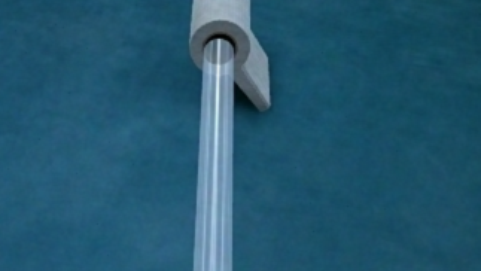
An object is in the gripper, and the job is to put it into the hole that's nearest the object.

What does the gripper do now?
Swing the object's back end 4° to the near side, pivoting on its leading end. Move the object 1.1 mm to the near side. Then guide it straight in.
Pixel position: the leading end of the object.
[218, 52]
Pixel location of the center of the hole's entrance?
[219, 48]
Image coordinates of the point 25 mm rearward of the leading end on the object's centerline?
[217, 96]
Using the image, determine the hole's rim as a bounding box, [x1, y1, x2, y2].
[203, 33, 235, 63]
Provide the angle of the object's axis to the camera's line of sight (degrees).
35°
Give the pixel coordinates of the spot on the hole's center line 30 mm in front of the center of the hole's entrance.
[218, 97]
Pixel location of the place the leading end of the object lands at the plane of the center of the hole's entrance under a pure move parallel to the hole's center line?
[218, 51]
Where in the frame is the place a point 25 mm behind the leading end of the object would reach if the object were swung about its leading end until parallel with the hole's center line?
[217, 92]
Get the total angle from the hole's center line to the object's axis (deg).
4°
